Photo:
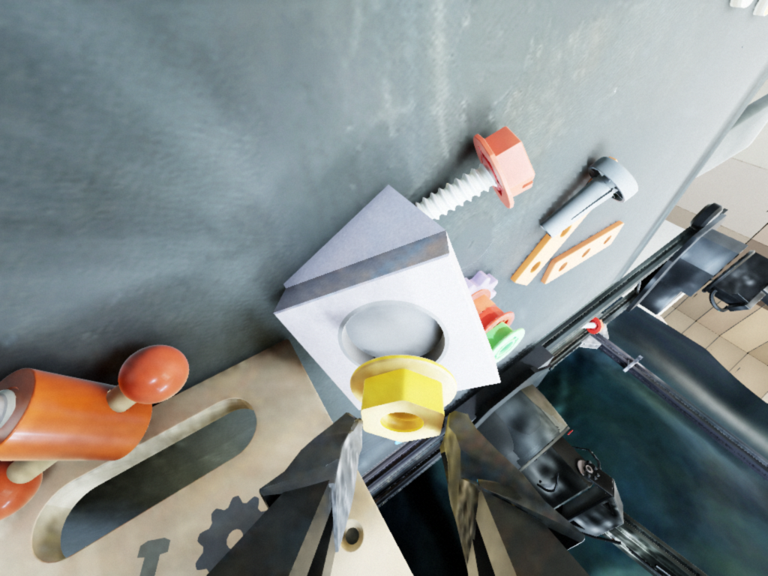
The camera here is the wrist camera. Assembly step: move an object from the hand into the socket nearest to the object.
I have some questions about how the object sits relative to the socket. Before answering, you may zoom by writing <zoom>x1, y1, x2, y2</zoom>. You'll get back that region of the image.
<zoom>280, 230, 530, 480</zoom>
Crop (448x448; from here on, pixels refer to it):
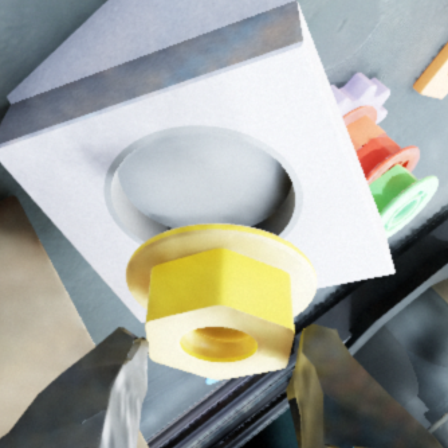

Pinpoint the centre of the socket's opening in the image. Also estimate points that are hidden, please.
(202, 201)

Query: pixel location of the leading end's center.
(220, 277)

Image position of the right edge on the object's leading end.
(315, 283)

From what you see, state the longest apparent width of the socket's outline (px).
185 px

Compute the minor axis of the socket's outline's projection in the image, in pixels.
126 px

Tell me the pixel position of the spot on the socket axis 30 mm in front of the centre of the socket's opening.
(192, 329)

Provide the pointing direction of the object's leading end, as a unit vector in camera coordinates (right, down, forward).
[0.07, -0.67, 0.74]

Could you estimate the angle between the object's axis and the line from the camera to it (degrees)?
59.0 deg

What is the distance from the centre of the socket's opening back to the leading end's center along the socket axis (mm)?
22.1 mm

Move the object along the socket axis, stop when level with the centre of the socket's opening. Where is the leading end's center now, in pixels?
(223, 189)

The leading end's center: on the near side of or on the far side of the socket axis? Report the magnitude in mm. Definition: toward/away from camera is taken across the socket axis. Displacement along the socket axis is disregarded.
near side, 4.4 mm

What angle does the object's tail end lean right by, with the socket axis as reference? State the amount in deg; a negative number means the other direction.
0.6

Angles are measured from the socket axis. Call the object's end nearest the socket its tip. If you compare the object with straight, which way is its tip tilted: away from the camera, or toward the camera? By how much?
Toward the camera, 4.1 degrees

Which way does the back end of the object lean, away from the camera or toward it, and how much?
Away from the camera, 4.1 degrees.
